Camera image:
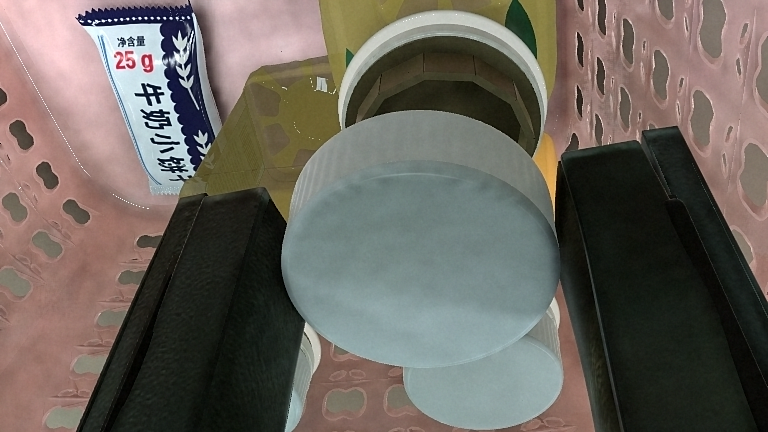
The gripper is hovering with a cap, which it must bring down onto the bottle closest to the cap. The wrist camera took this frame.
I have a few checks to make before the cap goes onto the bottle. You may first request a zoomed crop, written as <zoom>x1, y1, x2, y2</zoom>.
<zoom>260, 0, 670, 410</zoom>
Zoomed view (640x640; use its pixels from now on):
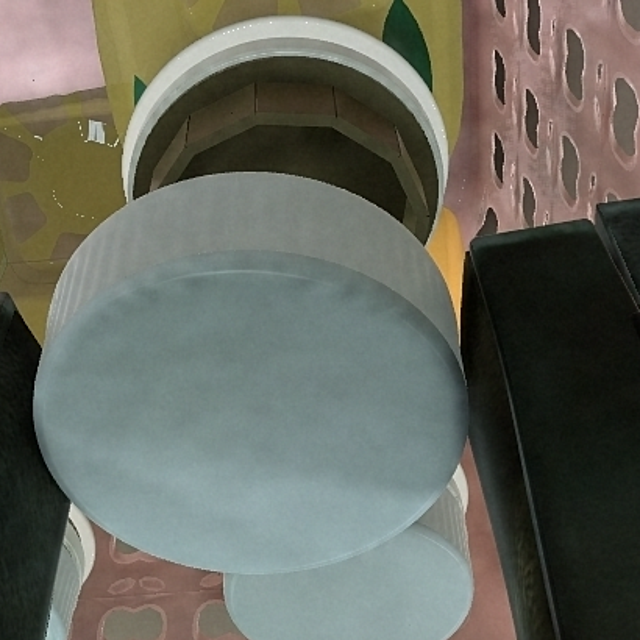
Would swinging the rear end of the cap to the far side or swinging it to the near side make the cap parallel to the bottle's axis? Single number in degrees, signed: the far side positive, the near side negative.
-1.0
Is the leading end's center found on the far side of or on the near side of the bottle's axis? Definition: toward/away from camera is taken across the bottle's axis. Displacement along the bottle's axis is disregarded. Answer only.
Near side
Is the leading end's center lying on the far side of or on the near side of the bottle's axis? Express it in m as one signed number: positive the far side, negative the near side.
-0.0024
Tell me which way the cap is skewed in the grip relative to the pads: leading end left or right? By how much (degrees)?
Left, 1.0 degrees
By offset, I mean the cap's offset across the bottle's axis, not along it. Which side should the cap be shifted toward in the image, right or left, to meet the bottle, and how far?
Right, 3.8 mm
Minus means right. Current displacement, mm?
3.8 mm
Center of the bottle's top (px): (285, 242)
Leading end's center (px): (249, 349)
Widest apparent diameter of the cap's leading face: 405 px
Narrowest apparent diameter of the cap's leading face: 316 px
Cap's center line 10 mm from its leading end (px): (248, 420)
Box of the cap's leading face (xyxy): [50, 169, 454, 487]
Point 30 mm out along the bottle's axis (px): (289, 414)
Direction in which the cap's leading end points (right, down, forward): [0.06, -0.62, 0.78]
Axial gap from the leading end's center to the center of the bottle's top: 0.0233 m
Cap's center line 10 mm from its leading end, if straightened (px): (247, 418)
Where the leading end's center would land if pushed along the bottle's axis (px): (252, 225)
